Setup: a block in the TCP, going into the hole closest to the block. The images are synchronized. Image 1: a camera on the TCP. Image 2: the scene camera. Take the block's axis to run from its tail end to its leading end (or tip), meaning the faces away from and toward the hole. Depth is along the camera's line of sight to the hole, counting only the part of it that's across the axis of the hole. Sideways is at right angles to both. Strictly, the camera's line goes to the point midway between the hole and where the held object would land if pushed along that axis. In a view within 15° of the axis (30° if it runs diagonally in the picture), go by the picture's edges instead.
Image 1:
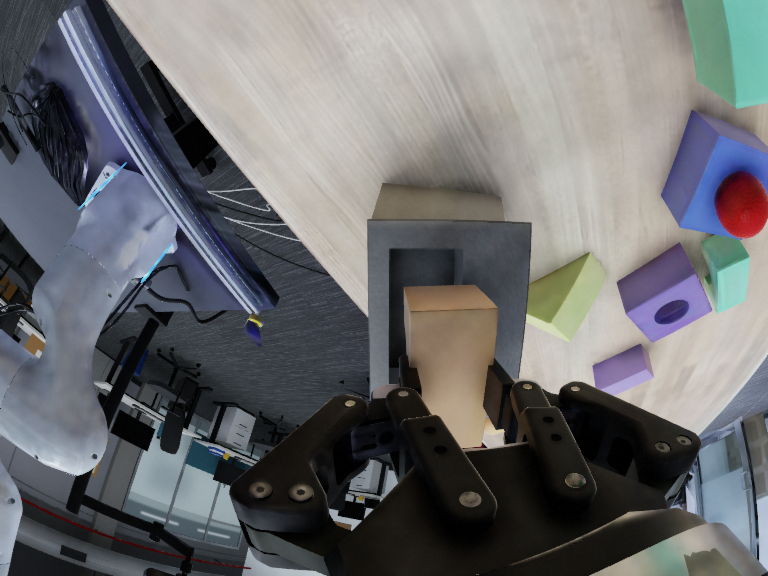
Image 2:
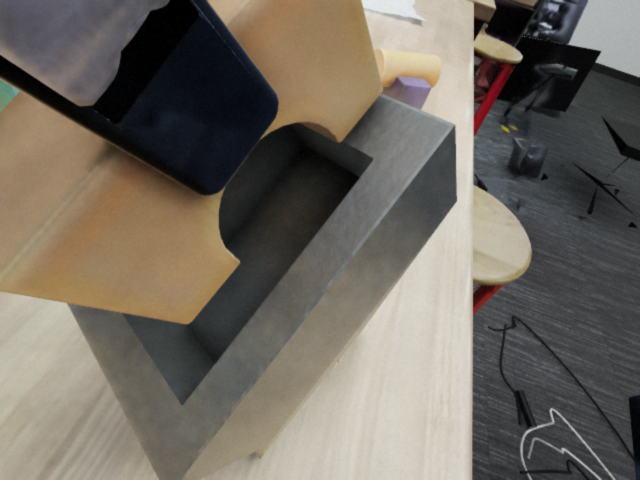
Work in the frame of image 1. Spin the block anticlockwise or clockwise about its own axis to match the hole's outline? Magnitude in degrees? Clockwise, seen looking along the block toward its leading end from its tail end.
clockwise, 1°

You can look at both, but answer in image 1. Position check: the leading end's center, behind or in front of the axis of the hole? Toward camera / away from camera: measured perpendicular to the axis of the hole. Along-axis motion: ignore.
behind

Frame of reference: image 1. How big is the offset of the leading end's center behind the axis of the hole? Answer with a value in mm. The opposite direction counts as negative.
18.1

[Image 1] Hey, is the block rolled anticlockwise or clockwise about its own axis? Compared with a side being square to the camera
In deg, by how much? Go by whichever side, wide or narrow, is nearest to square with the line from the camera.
clockwise, 19°

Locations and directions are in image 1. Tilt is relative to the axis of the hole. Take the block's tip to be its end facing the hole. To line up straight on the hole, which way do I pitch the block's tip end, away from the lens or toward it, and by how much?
Away from the lens, 5°

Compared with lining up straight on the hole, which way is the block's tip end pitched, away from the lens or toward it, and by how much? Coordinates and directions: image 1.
Toward the lens, 5°
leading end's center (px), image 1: [437, 351]
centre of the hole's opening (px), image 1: [425, 319]
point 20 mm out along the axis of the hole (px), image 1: [429, 331]
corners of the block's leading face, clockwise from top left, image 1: [403, 285], [474, 284], [465, 405], [403, 409]
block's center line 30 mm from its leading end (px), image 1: [447, 379]
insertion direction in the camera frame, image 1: [0.01, -0.19, 0.98]
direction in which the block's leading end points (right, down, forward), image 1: [-0.01, -0.27, 0.96]
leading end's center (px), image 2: [245, 172]
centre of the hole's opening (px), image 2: [232, 239]
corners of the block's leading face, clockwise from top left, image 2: [288, 54], [384, 90], [189, 327], [124, 243]
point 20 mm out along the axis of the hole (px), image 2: [177, 213]
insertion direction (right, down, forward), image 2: [0.38, 0.29, 0.88]
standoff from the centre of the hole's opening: 4.5 mm
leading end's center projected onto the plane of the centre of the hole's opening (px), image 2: [254, 179]
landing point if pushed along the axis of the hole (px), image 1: [436, 348]

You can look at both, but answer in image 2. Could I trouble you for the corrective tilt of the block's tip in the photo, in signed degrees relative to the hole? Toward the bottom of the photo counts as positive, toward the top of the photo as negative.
-5°

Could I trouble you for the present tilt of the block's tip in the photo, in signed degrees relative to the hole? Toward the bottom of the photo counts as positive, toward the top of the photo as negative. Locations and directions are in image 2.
+5°
